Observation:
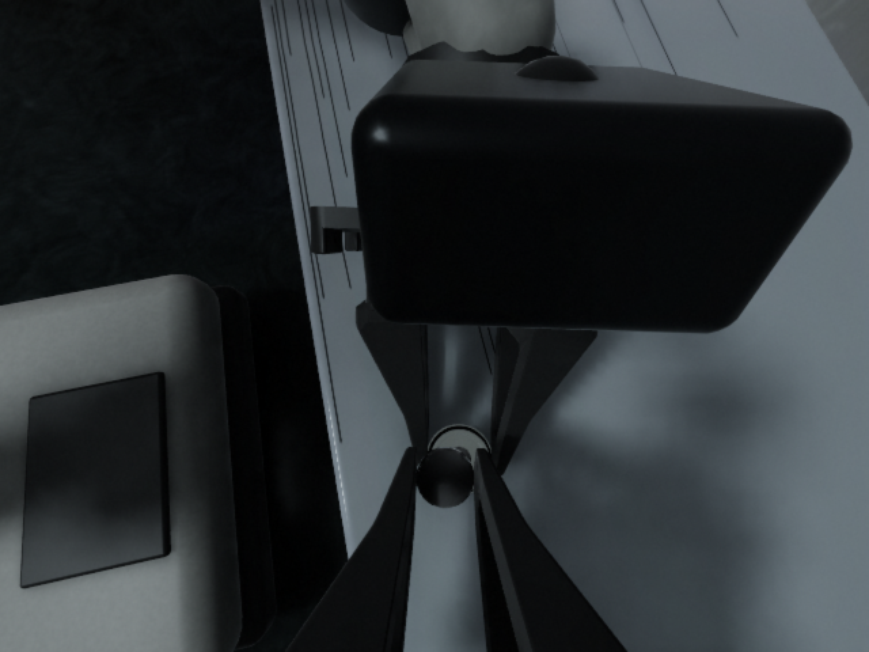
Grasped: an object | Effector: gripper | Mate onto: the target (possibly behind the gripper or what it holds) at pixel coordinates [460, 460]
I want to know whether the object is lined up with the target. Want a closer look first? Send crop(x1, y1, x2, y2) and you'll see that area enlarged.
crop(320, 350, 510, 540)
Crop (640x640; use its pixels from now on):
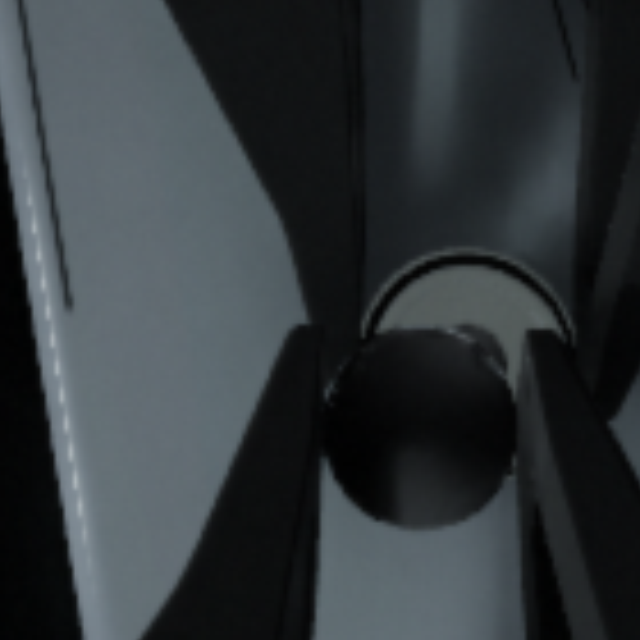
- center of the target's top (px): (471, 370)
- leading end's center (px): (419, 421)
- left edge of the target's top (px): (370, 371)
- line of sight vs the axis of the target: 7.8 degrees
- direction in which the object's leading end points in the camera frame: [-0.01, 0.11, 0.99]
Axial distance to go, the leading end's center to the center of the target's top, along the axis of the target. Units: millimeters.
Can't tell exactly from nearly end-on: probably 19 to 37 mm. A look from the side would settle it.
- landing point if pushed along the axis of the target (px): (410, 386)
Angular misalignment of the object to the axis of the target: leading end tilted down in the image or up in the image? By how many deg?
Unclear from this view: somewhere between 37.0 degrees up and 3.0 degrees down. I'd look again from closer, or from another side.
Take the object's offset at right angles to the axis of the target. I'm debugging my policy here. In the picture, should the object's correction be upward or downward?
Upward
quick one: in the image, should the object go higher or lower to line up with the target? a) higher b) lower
a
